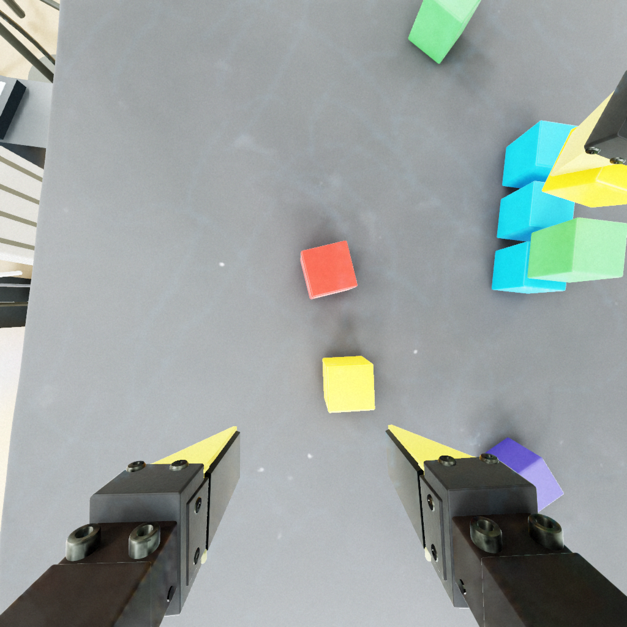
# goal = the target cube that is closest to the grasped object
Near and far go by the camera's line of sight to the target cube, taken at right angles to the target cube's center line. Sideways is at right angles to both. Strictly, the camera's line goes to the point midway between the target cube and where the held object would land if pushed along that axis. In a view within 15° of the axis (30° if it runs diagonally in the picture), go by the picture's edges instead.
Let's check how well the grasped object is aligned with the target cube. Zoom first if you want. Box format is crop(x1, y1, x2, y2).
crop(387, 50, 627, 290)
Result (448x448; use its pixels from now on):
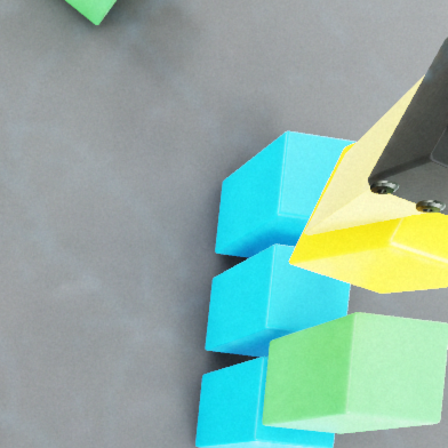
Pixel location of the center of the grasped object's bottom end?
(362, 223)
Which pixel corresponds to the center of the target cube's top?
(311, 290)
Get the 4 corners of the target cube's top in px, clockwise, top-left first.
(275, 241), (356, 253), (346, 338), (265, 328)
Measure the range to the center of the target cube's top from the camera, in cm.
24.6 cm
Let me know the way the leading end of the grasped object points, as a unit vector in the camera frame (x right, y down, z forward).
[0.02, -0.29, 0.96]
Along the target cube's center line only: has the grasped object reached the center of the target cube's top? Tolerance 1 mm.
No
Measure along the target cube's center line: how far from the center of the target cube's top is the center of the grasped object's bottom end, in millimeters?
36.6 mm
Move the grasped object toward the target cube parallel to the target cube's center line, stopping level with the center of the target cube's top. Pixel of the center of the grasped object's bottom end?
(251, 278)
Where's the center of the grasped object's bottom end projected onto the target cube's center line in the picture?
(436, 239)
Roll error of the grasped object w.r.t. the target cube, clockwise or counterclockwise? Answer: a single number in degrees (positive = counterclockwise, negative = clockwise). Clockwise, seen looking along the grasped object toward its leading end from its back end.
-10
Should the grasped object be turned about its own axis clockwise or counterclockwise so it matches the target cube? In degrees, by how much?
Counterclockwise, 10°
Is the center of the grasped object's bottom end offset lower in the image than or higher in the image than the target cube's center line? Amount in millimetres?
Higher, 12.5 mm
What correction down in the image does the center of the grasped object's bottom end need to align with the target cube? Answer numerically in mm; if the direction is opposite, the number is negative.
+12.5
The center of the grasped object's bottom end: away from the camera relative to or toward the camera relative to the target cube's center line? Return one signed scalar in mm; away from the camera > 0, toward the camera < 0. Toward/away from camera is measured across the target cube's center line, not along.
-18.3
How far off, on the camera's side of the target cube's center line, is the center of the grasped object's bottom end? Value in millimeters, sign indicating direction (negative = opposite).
+18.3
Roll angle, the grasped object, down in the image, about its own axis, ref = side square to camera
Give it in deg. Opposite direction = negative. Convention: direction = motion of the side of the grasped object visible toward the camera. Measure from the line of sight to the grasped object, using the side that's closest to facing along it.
-29
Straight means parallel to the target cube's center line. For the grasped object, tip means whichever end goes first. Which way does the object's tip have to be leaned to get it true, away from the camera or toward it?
Toward
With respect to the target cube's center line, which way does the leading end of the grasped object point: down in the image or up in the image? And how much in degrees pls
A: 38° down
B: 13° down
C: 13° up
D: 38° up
C
